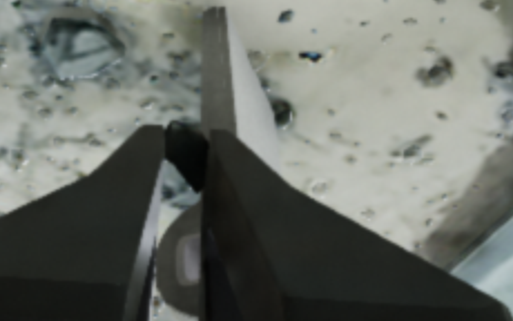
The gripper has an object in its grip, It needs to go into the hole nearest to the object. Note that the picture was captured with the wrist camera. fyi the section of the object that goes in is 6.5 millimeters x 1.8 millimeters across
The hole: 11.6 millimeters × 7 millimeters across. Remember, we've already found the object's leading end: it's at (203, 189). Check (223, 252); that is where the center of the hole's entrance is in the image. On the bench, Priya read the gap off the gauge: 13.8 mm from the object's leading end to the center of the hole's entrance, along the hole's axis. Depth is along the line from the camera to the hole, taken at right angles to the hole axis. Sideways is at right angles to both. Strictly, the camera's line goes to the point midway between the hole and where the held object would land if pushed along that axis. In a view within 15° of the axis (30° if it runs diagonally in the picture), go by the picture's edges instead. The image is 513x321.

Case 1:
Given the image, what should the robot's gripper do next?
Tilt the object's back end 8.8 deg closer to the camera, pivoting on its leading end. Then push it straight in.
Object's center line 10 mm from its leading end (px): (177, 136)
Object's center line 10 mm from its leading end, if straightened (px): (179, 144)
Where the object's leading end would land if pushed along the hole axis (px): (233, 246)
